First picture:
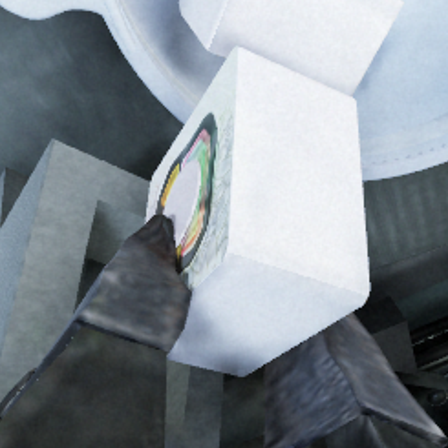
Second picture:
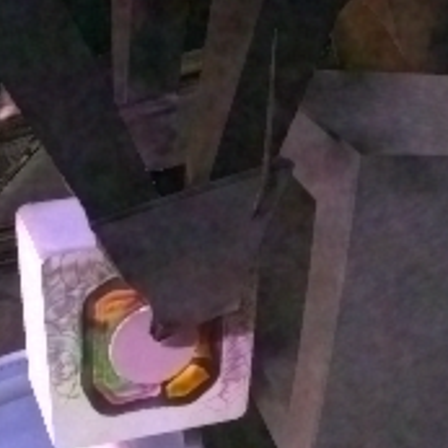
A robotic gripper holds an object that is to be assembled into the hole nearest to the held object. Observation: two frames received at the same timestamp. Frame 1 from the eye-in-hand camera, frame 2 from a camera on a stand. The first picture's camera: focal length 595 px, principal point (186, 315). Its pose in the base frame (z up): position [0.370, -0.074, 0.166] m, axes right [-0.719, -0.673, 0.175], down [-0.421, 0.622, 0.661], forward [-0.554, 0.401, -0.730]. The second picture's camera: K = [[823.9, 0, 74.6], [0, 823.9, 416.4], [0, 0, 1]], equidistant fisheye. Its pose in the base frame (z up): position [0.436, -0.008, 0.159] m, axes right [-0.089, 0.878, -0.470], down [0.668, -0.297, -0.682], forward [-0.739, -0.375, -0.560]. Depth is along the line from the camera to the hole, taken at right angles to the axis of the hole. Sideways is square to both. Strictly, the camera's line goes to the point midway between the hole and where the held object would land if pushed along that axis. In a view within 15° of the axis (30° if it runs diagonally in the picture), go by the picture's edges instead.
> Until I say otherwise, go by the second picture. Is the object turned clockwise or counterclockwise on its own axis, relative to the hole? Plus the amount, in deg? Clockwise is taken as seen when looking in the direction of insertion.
1 degree counterclockwise
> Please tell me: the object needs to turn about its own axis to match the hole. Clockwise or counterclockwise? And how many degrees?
1 degree clockwise
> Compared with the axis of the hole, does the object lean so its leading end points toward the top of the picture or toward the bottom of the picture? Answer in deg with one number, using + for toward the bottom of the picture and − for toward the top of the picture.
-4
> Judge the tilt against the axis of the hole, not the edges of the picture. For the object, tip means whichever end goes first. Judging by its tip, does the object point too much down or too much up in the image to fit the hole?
up
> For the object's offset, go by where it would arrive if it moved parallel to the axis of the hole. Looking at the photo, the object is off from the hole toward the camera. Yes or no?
No
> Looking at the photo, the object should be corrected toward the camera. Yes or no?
Yes
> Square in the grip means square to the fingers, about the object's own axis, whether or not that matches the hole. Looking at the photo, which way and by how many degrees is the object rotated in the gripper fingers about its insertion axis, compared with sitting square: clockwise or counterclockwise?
counterclockwise, 4°
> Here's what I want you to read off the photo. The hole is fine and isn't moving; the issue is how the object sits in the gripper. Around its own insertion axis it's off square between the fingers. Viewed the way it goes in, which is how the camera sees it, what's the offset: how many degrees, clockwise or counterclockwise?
4 degrees counterclockwise
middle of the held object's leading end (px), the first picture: (192, 275)
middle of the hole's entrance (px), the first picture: (138, 308)
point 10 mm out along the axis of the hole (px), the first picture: (163, 289)
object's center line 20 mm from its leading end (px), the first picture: (243, 222)
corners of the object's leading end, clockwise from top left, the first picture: (150, 179), (245, 211), (238, 379), (128, 353)
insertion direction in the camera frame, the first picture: [-0.51, 0.34, 0.79]
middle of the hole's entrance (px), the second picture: (278, 281)
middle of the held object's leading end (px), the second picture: (230, 299)
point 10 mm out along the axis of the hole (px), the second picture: (224, 285)
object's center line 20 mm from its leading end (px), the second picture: (127, 315)
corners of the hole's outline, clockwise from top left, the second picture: (264, 146), (317, 201), (288, 417), (248, 341)
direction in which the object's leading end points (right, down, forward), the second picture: [0.97, -0.18, 0.16]
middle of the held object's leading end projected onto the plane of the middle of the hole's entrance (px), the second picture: (261, 297)
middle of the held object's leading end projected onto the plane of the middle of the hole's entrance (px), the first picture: (177, 287)
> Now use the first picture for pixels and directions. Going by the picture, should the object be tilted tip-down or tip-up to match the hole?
tip-up
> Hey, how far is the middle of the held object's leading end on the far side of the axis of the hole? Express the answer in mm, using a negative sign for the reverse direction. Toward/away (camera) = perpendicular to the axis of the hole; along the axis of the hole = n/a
10.8
